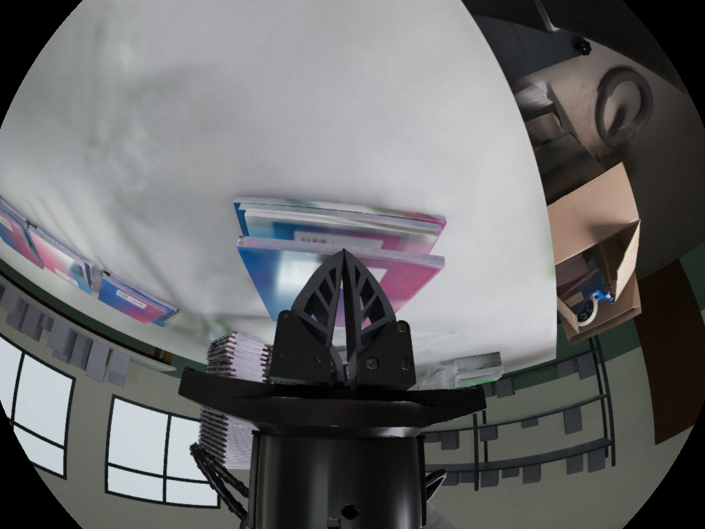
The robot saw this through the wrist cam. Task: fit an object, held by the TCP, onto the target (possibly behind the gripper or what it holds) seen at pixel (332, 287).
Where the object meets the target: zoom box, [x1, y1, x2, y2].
[230, 100, 570, 440]
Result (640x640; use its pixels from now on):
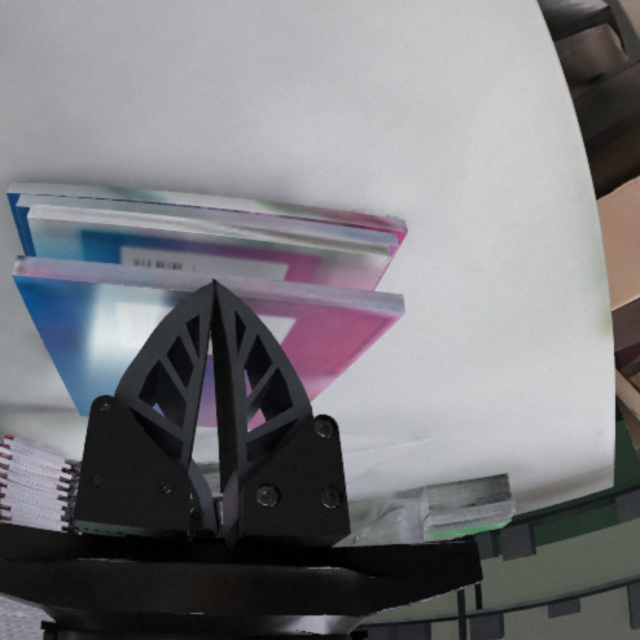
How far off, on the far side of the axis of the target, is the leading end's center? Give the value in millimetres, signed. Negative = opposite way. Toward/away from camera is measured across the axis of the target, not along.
-11.4
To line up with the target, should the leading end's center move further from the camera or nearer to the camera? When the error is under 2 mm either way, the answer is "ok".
further
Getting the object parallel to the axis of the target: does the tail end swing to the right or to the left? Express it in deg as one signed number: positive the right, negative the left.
-1
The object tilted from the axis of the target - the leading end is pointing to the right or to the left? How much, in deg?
left, 1 degree
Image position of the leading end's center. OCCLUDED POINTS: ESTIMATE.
[192, 368]
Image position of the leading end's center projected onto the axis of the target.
[190, 378]
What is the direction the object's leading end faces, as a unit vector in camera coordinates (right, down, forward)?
[0.03, -0.89, 0.45]
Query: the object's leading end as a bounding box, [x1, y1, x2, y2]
[16, 255, 403, 420]
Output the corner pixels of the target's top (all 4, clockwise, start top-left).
[26, 216], [391, 257], [283, 422], [79, 404]
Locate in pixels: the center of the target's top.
[192, 352]
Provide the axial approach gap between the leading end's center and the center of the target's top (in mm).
16.2 mm
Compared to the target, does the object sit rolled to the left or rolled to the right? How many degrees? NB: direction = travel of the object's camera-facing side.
right, 1 degree
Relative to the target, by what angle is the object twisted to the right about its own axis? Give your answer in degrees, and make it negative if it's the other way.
1
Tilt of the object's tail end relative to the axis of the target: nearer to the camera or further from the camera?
further
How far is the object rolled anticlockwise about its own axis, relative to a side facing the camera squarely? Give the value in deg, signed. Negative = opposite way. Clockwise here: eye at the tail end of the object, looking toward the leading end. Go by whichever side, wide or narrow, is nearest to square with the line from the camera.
-4
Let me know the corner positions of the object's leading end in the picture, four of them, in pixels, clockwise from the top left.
[16, 255], [403, 294], [278, 420], [82, 405]
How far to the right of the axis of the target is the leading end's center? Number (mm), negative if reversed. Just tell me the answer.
0.6
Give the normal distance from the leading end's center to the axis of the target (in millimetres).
11.4 mm
